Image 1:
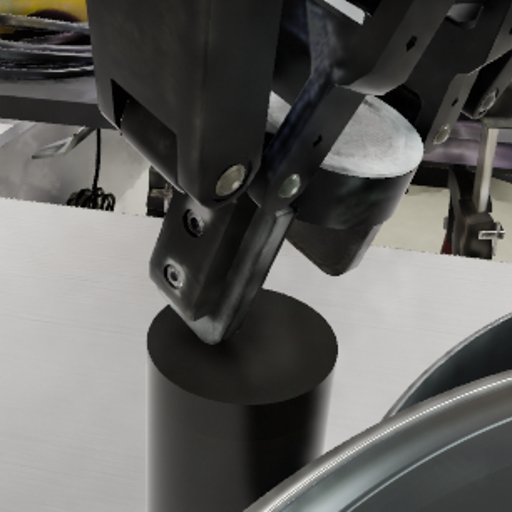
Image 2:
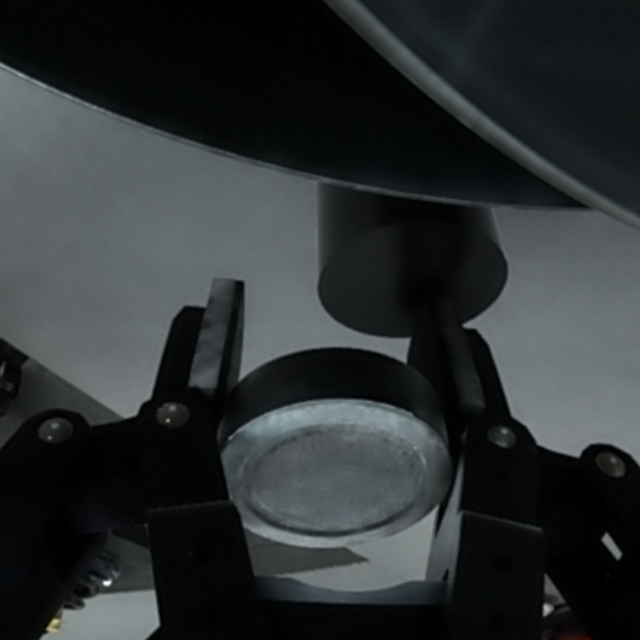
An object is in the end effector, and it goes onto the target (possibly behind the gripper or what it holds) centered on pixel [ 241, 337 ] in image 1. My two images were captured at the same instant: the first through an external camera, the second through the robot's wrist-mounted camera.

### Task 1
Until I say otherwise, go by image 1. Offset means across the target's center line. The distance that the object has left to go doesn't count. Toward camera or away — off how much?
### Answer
15.6 mm away from the camera.
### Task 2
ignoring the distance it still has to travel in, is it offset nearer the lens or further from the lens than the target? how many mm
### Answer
further from the lens, 15.6 mm
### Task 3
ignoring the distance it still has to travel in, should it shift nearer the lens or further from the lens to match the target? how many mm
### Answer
nearer the lens, 15.6 mm
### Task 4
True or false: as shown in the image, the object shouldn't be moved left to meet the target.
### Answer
False
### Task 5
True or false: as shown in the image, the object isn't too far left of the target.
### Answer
True
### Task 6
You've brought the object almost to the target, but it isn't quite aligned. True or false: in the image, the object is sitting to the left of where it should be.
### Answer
False
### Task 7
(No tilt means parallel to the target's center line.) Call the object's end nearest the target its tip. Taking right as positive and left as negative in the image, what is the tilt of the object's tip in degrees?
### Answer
-13°
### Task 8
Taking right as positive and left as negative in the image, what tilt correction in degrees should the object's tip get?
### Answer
13°
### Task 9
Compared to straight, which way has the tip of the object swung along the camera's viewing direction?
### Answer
Away from the camera
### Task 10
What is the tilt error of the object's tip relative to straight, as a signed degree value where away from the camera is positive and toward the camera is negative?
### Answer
+8°
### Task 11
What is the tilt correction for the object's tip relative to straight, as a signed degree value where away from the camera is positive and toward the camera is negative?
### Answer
-8°
